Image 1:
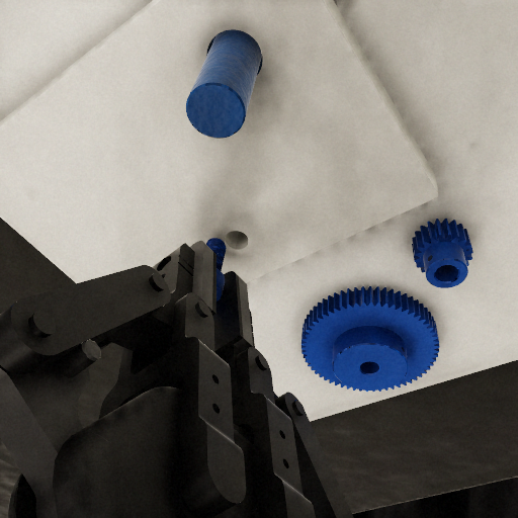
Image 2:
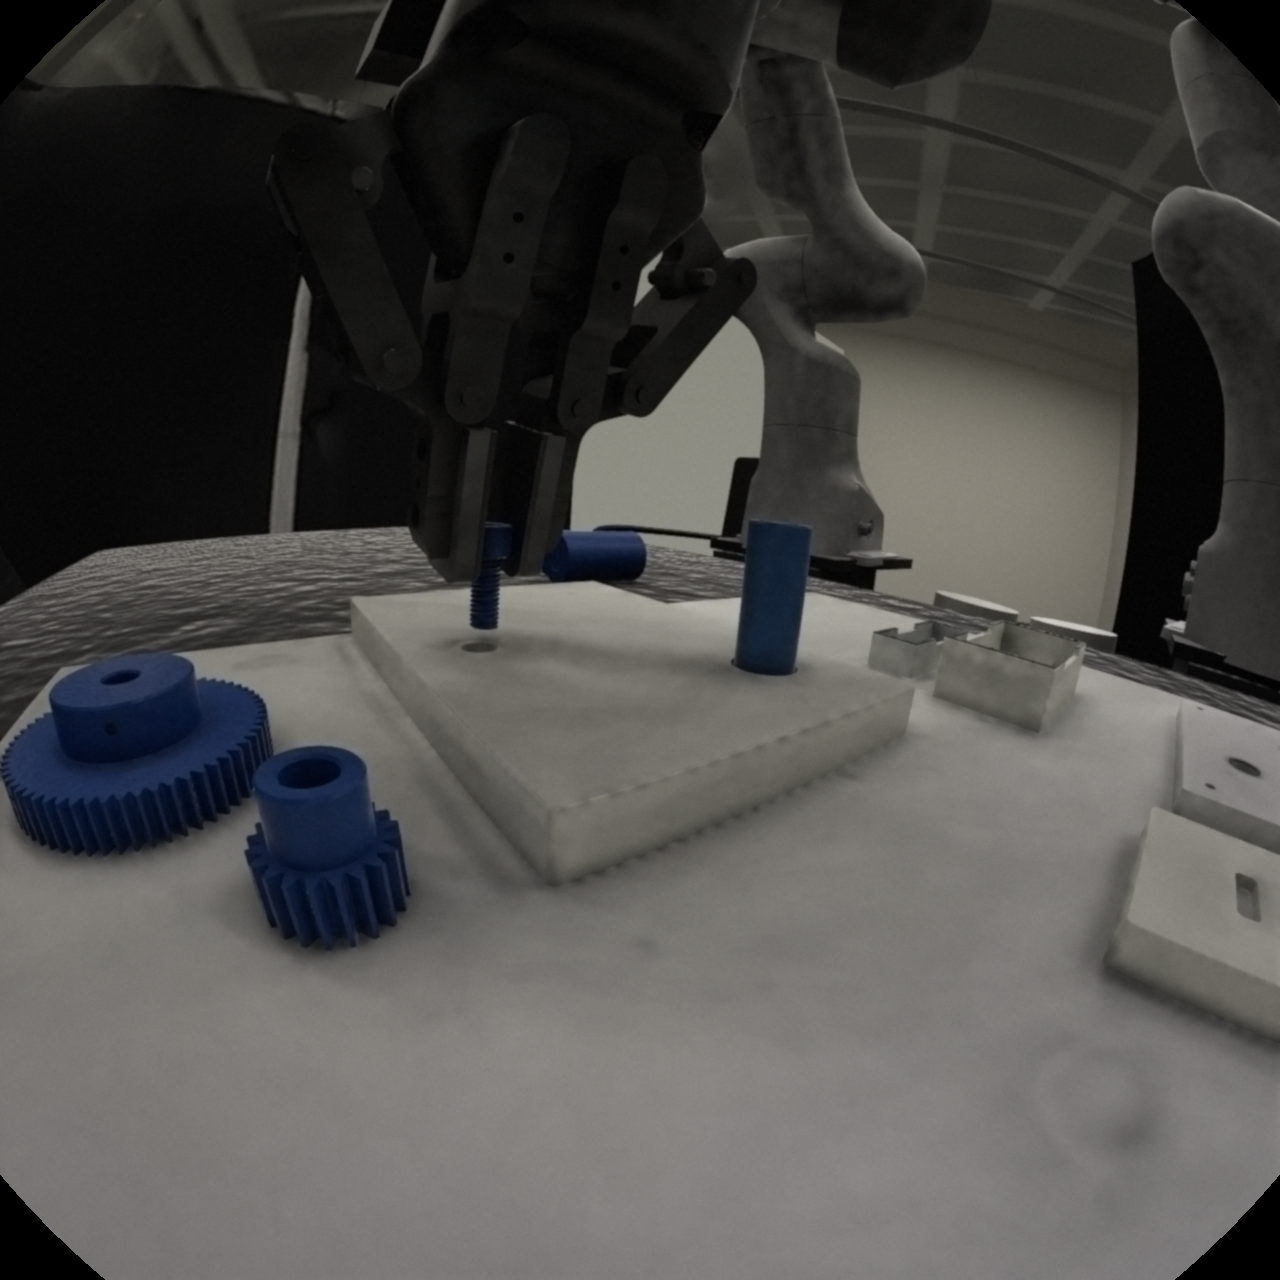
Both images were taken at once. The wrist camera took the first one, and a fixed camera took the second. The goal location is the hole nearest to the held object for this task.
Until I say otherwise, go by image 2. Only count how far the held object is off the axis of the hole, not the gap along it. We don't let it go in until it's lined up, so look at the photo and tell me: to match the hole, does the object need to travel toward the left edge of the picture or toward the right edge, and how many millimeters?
Toward the left edge, 1.3 mm
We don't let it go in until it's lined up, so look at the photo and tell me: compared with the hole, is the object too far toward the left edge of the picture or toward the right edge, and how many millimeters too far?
Toward the right edge, 1.3 mm
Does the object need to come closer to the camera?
Yes.
